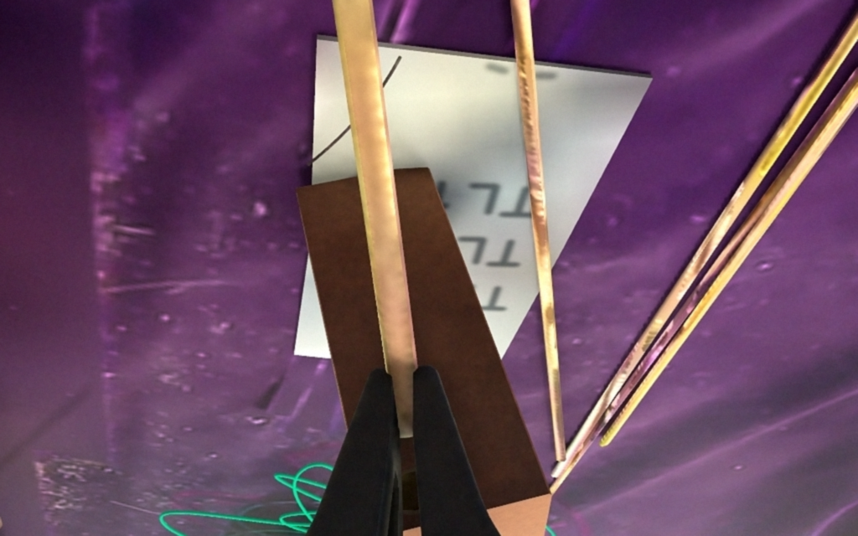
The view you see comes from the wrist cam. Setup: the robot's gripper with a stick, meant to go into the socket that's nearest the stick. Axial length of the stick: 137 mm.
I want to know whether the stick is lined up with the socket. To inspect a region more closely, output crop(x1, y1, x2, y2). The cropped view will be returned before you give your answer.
crop(300, 260, 540, 500)
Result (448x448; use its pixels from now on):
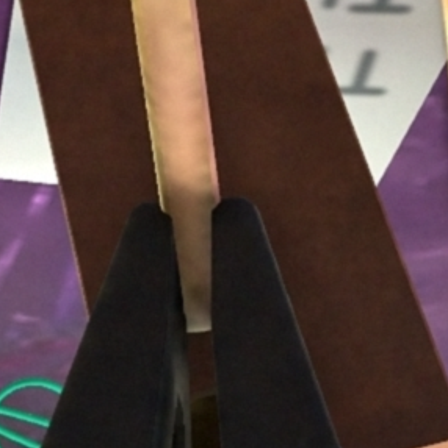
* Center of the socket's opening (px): [215, 430]
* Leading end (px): [206, 317]
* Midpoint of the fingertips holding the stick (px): [197, 240]
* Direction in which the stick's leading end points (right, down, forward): [0.06, 0.68, 0.73]
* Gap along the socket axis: 17.9 mm
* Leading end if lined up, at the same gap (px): [207, 339]
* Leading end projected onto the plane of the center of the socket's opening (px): [214, 409]
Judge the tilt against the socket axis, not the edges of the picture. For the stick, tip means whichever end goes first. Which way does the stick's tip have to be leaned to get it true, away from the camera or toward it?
Away
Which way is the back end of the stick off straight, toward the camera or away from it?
Away from the camera, by 3°.
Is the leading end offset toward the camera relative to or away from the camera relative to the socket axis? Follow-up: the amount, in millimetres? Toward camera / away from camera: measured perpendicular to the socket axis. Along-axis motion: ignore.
Away, 2.2 mm
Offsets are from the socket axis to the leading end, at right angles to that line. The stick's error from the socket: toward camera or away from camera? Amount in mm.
Away from camera, 2.2 mm.
